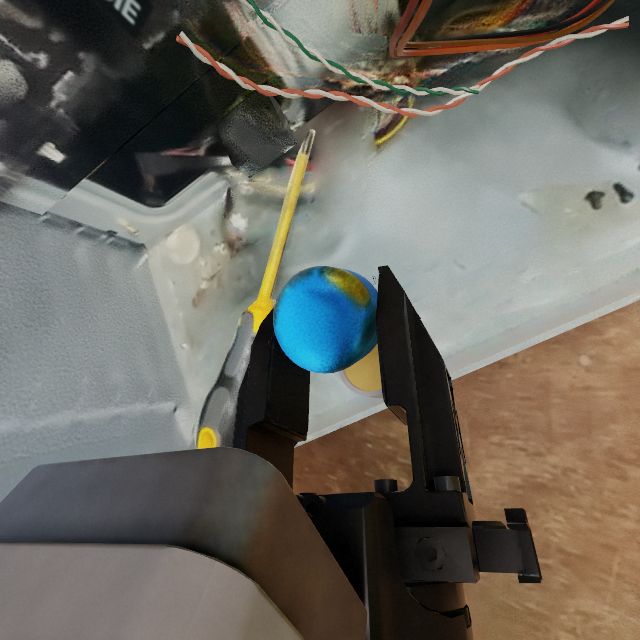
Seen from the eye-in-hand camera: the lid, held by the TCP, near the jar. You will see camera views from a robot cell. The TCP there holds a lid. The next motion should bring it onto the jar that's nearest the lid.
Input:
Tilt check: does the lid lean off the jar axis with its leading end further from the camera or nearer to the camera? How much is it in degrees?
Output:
further, 3°

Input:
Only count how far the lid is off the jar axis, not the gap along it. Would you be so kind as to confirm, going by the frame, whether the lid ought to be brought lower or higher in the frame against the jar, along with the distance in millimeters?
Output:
Lower, 16.3 mm

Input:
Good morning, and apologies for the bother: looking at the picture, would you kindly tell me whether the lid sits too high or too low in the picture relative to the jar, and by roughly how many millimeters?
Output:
Too high, by 16.3 mm

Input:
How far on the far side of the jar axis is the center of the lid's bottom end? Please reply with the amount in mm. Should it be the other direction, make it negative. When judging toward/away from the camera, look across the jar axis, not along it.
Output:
3.7

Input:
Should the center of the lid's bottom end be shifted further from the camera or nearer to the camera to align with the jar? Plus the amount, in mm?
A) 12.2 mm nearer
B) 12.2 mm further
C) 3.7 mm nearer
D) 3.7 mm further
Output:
C

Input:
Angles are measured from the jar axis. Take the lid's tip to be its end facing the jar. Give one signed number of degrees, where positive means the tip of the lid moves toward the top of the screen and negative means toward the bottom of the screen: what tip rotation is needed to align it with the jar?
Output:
-9

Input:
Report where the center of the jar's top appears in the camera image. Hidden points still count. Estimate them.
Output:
(367, 363)

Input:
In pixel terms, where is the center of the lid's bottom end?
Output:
(337, 316)

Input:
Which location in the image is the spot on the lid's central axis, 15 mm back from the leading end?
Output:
(323, 319)

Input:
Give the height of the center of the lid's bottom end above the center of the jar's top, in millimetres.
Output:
33.0 mm

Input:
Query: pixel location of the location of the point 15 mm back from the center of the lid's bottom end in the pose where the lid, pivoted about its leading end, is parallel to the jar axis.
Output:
(321, 311)

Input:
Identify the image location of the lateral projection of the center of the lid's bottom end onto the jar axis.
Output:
(341, 364)

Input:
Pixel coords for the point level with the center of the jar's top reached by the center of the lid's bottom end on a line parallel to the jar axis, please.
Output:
(364, 324)
